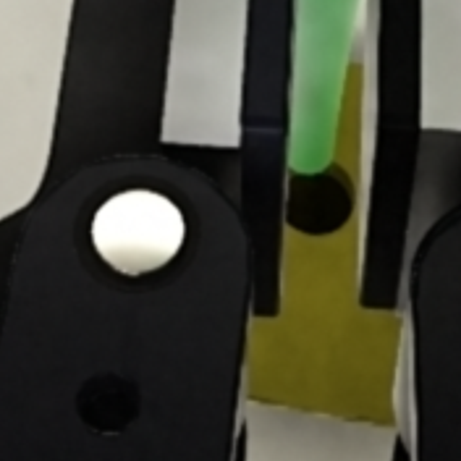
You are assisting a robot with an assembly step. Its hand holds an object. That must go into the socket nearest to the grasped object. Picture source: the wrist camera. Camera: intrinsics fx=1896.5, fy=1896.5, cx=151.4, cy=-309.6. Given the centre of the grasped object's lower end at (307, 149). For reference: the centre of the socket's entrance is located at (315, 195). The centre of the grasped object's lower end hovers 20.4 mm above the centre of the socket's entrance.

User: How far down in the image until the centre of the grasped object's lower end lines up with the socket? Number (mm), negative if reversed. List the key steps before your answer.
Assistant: Lower end at (307, 149), socket at (315, 195)
Gap along the axis ≈ 20.4 mm
Pushed straight in, it lands at (306, 167)
Its miss has a component of 28.2 px up in the image
Scale that way ≈ 6.16 px/mm
Offset = 28.2 / 6.16 = 4.6 mm
Final answer: 4.6
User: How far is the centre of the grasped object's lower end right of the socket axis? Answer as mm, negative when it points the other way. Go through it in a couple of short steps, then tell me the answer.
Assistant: Lower end at (307, 149), socket at (315, 195)
Gap along the axis ≈ 20.4 mm
Pushed straight in, it lands at (306, 167)
Its miss has a component of 8.0 px left
Scale that way ≈ 6.02 px/mm
Offset = 8.0 / 6.02 = 1.3 mm
Final answer: -1.3
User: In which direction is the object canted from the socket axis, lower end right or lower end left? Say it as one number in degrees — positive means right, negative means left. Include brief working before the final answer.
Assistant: Lower end at (307, 149)
50 mm back along its center line: (315, 93)
If it were straight, that would be at (311, 94)
The difference has a component of 3.6 px right
At about 7.57 px/mm, that's 3.6 / 7.57 = 0.5 mm
Its rear end leans asin(0.5 / 50) = 1° that way, so its lower end points left
Final answer: -1
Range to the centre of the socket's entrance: 32.7 cm
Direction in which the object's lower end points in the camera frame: [0.06, 0.37, 0.93]
